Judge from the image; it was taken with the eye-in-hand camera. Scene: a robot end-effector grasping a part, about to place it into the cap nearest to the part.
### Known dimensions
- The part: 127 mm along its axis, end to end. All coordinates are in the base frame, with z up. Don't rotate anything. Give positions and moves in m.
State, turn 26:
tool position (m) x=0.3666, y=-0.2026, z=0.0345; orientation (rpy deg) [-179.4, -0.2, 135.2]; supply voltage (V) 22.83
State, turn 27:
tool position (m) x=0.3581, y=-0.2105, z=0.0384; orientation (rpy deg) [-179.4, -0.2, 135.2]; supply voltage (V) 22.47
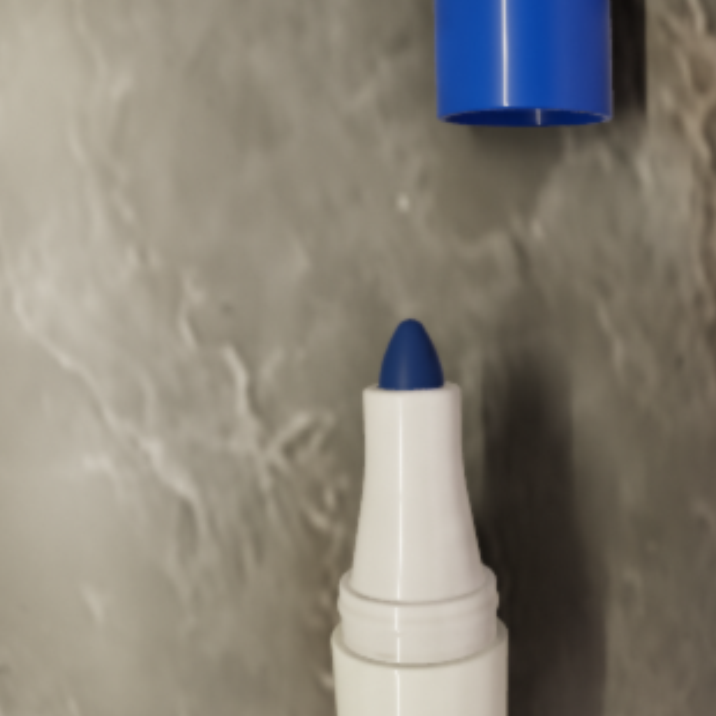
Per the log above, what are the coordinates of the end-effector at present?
x=0.3581, y=-0.2105, z=0.0384
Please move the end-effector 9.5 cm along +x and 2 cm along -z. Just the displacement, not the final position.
x=0.0950, y=0.0000, z=-0.0200
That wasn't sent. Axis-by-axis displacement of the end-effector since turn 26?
x=-0.0085, y=-0.0079, z=0.0039
